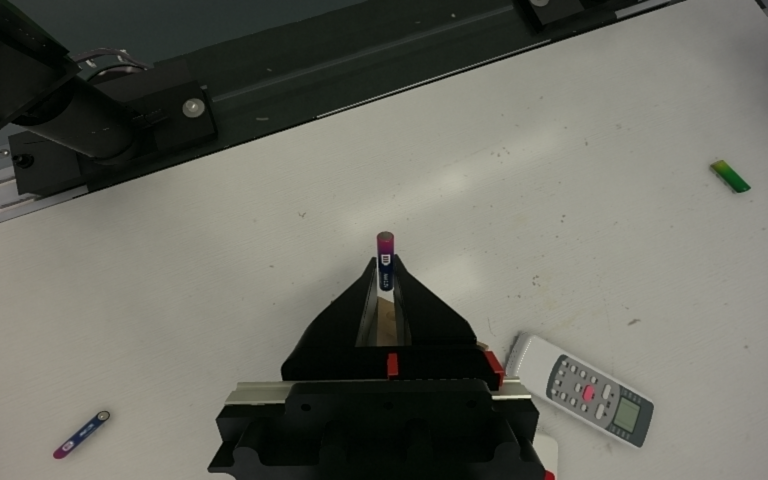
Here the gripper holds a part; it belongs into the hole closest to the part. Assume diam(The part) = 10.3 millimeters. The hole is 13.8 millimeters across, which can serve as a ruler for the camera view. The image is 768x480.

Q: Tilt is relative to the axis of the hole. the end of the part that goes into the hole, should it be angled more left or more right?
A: left

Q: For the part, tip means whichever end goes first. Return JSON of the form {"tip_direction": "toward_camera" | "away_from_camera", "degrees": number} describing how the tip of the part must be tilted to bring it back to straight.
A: {"tip_direction": "toward_camera", "degrees": 26}

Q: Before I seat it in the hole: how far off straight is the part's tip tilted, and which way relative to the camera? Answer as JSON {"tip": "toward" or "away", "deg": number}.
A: {"tip": "away", "deg": 26}

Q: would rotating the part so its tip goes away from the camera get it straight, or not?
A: no

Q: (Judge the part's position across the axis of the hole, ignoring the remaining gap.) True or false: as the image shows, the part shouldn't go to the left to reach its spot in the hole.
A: True

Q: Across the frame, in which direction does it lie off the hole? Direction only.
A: left
